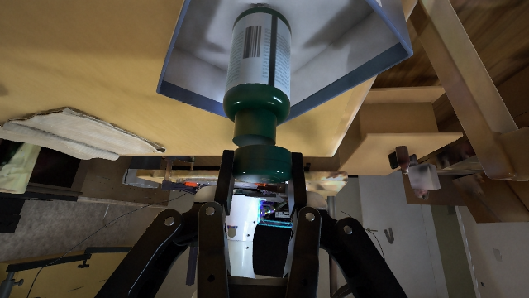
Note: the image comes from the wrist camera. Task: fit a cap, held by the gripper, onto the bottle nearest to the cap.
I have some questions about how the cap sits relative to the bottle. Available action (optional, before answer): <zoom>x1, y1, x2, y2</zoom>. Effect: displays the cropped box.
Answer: <zoom>190, 90, 300, 200</zoom>
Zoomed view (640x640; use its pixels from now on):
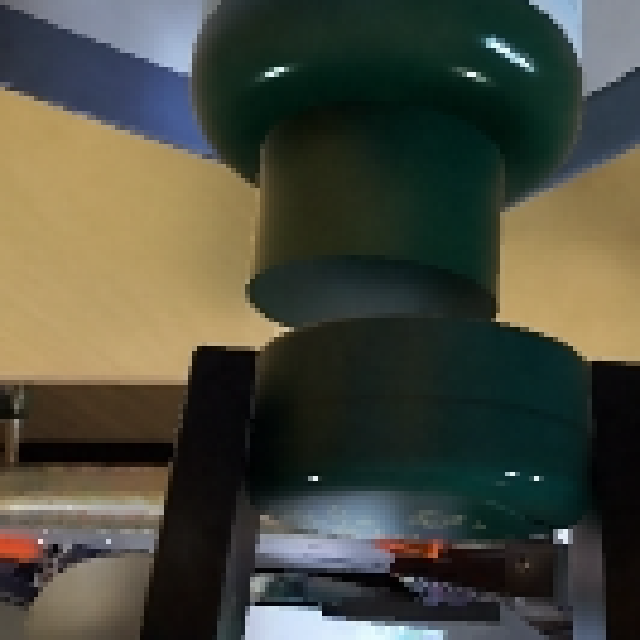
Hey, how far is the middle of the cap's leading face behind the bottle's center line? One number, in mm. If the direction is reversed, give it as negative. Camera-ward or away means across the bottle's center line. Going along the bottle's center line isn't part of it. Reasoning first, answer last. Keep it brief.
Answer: Leading end at [423, 367], bottle at [372, 305]
Gap along the axis ≈ 8.6 mm
Pushed straight on, it lands at [427, 299]
Its miss has a component of 9.1 px toward the viewer
Scale that way ≈ 2.89 px/mm
Offset = 9.1 / 2.89 = 3.1 mm
Final answer: -3.1
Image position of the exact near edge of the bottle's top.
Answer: [372, 255]
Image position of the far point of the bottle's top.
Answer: [372, 345]
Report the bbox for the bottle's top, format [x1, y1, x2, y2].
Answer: [247, 255, 499, 345]
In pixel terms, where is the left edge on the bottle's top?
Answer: [245, 296]
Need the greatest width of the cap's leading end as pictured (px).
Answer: 337 px
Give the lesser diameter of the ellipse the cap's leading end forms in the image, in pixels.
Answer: 97 px
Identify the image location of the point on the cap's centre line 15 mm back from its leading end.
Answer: [418, 492]
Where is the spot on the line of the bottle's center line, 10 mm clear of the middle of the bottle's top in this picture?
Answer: [366, 382]
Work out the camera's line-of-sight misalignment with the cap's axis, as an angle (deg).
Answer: 73°
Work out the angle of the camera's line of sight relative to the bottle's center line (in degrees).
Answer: 70°
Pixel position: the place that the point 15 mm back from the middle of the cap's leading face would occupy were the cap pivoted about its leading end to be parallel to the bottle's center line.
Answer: [416, 492]
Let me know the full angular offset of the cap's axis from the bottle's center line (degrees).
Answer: 1°
